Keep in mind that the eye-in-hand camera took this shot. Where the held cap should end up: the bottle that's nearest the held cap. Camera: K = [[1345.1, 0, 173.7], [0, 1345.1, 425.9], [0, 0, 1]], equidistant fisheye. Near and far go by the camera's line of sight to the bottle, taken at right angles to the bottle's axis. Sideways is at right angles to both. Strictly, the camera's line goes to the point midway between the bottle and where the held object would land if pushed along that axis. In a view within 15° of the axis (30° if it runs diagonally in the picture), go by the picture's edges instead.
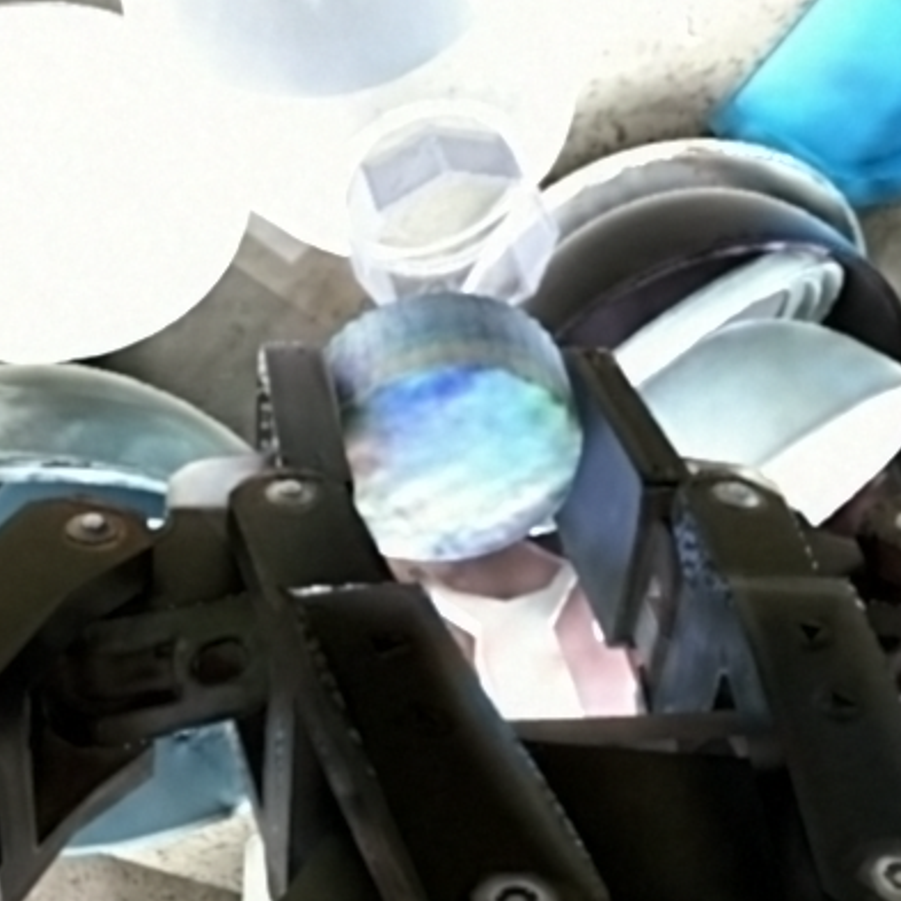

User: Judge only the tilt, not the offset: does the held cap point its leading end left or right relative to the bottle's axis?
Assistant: right
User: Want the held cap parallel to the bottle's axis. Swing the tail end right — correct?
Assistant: yes
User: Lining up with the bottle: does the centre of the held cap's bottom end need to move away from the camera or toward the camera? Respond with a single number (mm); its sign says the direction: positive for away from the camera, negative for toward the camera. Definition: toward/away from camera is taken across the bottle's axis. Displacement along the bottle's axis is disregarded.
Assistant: -6.2
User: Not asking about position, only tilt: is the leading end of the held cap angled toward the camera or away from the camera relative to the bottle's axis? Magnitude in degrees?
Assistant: away, 6°
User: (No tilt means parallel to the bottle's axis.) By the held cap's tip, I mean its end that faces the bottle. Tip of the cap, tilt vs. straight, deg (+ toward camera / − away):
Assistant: -6°
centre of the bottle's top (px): (459, 254)
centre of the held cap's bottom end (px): (435, 394)
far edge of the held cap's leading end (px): (466, 482)
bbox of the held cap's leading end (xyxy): [306, 289, 563, 487]
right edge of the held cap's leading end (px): (561, 357)
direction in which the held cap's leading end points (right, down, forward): [0.01, -0.66, 0.75]
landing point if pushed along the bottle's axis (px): (408, 309)
